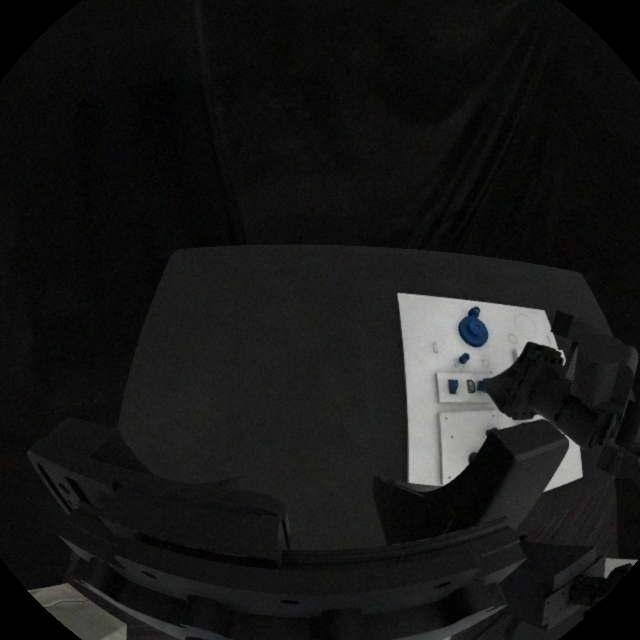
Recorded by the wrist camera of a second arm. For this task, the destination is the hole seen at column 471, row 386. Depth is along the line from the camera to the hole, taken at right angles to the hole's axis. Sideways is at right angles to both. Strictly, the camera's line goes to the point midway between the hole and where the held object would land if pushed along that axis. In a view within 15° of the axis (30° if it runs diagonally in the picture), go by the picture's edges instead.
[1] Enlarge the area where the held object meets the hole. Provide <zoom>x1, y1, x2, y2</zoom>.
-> <zoom>410, 330, 510, 430</zoom>
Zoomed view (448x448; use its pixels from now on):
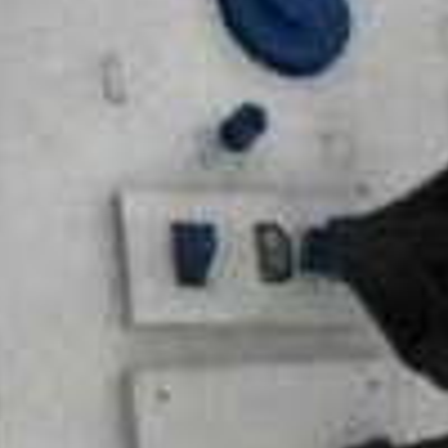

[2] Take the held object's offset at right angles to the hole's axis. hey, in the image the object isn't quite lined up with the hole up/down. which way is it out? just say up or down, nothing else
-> down

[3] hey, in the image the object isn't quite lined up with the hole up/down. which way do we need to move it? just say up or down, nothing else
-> up

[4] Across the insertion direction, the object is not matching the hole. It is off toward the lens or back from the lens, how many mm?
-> Back from the lens, 11.3 mm.

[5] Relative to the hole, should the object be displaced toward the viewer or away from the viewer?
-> Toward the viewer

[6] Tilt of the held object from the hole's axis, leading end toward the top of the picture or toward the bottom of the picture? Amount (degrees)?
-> Unclear from this view: somewhere between 35.0° up and 4.0° down. A closer look or another angle would help.

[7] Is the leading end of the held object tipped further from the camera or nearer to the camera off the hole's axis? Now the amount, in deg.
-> Hard to tell from this view: probably between 25.0° nearer and 14.0° further. I'd look again from closer, or from another side.
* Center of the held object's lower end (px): [310, 252]
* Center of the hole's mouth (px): [274, 253]
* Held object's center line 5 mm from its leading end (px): [319, 251]
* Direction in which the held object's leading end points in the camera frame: [-0.22, 0.24, 0.95]
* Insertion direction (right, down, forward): [-0.03, 0.54, 0.84]

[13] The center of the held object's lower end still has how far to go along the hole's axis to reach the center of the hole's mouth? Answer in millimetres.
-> Can't tell exactly from this far: probably 0 to 20 mm. A closer look would help.
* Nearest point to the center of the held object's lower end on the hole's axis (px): [279, 249]
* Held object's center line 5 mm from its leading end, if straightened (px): [316, 247]
